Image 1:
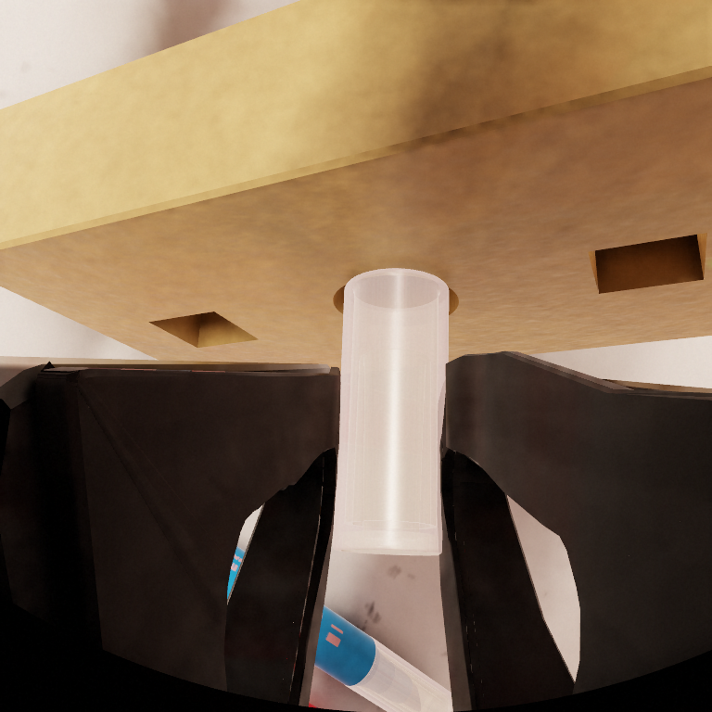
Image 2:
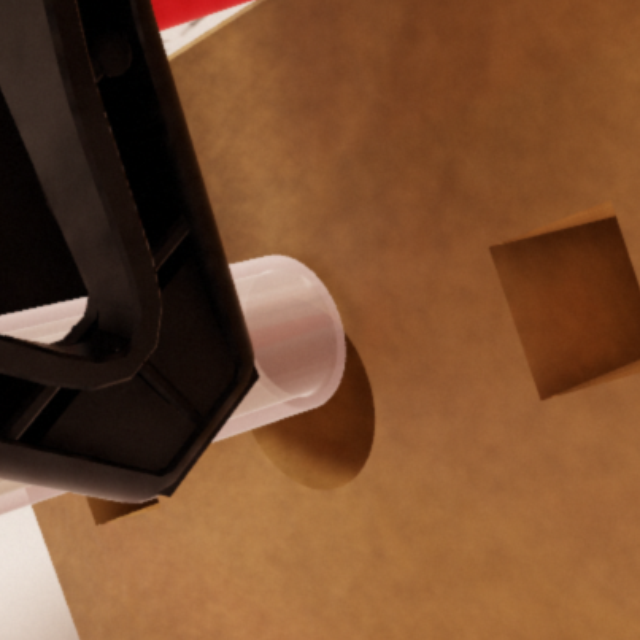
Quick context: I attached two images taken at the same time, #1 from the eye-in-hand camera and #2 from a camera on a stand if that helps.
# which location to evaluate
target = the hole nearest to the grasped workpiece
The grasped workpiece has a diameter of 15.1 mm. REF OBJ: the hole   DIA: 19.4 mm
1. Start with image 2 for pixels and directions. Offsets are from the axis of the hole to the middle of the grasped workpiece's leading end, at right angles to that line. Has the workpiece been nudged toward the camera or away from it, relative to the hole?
Toward it
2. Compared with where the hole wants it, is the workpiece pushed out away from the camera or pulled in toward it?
Pulled in
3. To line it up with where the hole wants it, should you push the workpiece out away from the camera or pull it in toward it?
Push out
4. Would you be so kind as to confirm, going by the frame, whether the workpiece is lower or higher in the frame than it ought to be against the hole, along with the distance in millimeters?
Higher, 6 mm
